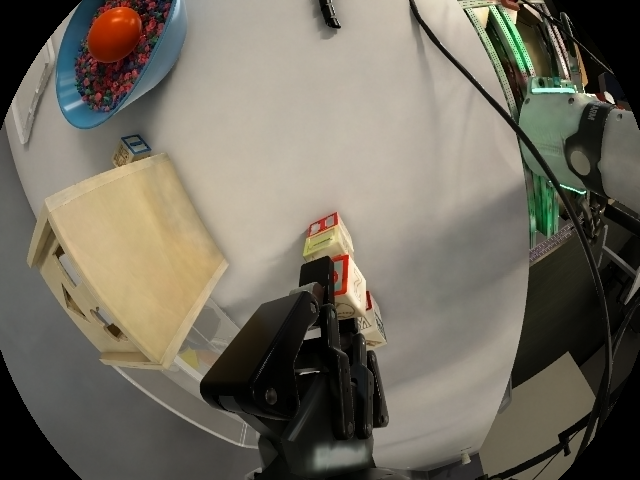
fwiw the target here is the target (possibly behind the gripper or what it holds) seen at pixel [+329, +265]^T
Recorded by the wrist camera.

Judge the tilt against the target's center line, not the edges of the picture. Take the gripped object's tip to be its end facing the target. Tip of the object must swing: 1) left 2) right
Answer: 1

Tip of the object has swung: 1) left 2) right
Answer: 2

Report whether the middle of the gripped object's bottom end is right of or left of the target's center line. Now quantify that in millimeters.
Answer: 6 mm right

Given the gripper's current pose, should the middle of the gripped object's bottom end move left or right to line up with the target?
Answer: Left

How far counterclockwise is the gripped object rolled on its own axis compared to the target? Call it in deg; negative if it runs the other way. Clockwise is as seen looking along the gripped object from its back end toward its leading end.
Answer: +1

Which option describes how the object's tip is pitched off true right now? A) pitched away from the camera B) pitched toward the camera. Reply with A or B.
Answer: B

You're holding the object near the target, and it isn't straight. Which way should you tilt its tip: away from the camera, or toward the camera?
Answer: away

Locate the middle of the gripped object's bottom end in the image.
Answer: (338, 272)

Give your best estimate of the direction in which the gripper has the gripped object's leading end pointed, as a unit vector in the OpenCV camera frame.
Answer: [0.12, -0.70, 0.71]

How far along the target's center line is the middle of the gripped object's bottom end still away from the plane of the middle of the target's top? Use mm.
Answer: 9 mm

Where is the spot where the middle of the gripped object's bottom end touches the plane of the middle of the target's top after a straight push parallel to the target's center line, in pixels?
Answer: (338, 264)
